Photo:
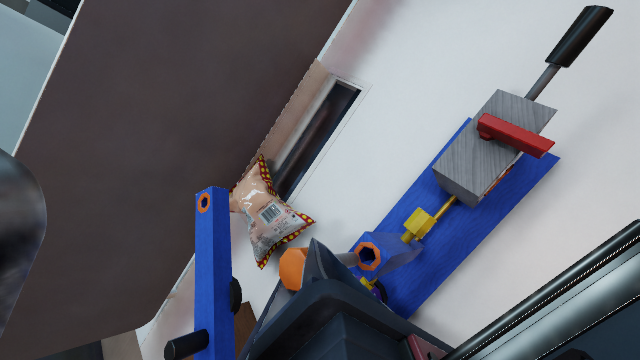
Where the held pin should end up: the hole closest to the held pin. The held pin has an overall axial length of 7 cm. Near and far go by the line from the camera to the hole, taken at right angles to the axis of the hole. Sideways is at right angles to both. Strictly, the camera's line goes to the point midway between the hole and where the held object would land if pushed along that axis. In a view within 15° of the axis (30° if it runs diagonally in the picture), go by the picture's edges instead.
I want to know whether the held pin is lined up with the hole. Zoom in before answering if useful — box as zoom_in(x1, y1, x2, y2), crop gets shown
zoom_in(310, 220, 410, 320)
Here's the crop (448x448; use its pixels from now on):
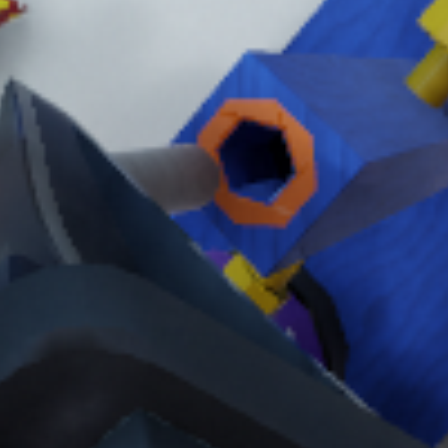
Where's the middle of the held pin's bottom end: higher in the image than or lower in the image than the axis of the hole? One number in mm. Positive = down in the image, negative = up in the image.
0
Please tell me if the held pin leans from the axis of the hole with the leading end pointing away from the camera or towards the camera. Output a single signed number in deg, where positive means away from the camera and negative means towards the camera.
-4
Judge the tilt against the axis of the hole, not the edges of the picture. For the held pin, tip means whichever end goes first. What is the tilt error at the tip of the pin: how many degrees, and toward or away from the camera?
4° toward the camera
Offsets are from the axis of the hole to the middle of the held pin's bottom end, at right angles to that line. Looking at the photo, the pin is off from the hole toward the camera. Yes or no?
No
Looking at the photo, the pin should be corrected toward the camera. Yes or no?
Yes
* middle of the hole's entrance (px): (255, 161)
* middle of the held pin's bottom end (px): (204, 173)
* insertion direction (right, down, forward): [0.51, 0.21, 0.83]
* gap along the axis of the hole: 6 mm
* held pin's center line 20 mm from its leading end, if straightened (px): (153, 184)
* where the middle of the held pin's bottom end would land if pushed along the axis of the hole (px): (217, 171)
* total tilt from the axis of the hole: 4 degrees
